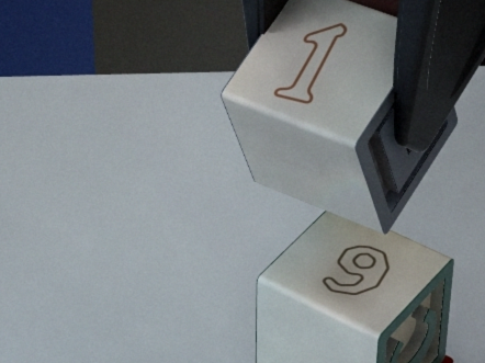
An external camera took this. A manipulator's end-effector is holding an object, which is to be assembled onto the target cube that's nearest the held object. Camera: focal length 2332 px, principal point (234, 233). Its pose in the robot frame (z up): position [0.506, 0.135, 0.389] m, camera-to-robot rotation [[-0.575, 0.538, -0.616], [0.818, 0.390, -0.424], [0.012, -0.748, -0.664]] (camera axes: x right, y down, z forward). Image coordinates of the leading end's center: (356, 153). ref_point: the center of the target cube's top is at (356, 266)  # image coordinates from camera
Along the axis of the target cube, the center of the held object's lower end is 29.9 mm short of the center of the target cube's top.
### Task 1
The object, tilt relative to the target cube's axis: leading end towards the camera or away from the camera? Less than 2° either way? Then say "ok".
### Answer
Away
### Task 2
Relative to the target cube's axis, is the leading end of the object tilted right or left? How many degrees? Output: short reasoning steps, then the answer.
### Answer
Leading end at (356, 153)
30 mm back along its center line: (329, 64)
If it were straight, that would be at (364, 32)
The difference has a component of 32.6 px left
At about 5.25 px/mm, that's 32.6 / 5.25 = 6.2 mm
Its back end leans asin(6.2 / 30) = 12° that way, so its leading end points right
Final answer: Right, 12°
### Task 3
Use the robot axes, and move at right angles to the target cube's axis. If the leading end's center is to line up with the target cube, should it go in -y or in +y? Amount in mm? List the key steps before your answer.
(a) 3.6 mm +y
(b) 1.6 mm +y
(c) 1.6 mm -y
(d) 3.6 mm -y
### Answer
Move right ≈ 1.3 mm, along [-0.51, 0.86, 0.00]
Move away from the camera ≈ -0.9 mm, along [-0.86, -0.51, 0.00]
y: 1.3 × 0.86 + -0.9 × -0.51 = 1.6 mm
Final answer: b
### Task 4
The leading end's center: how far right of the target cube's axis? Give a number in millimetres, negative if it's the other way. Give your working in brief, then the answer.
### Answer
Leading end at (356, 153), target cube at (356, 266)
Gap along the axis ≈ 29.9 mm
Pushed straight on, it lands at (350, 263)
Its miss has a component of 6.1 px left
Scale that way ≈ 4.8 px/mm
Offset = 6.1 / 4.8 = 1.3 mm
Final answer: -1.3
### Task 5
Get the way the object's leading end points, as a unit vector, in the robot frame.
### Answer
[-0.34, 0.04, -0.94]
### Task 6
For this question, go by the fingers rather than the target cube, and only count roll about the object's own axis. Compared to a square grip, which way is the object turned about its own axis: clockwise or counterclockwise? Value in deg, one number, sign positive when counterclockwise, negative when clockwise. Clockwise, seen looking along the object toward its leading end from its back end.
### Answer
2
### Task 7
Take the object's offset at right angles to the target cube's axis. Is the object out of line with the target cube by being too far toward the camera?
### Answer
No
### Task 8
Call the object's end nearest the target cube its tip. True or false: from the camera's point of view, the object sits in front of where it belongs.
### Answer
False
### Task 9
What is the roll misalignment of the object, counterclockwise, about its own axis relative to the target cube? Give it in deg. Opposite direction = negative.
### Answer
1
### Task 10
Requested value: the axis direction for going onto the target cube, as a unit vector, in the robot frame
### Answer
[0.00, 0.00, -1.00]
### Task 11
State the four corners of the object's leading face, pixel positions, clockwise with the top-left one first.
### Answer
(329, 73), (459, 122), (385, 237), (255, 184)
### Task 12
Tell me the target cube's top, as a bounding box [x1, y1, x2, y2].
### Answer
[254, 200, 456, 337]
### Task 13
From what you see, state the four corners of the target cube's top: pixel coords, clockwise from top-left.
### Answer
(254, 277), (333, 200), (456, 256), (379, 337)
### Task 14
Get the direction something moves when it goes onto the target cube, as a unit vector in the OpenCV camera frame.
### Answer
[-0.01, 0.75, 0.66]
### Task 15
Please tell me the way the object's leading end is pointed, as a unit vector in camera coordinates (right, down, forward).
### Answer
[0.22, 0.53, 0.82]
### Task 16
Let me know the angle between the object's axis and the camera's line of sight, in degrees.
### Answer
36°
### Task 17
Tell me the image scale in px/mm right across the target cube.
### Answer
4.8
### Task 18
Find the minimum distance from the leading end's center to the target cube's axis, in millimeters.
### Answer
1.6 mm
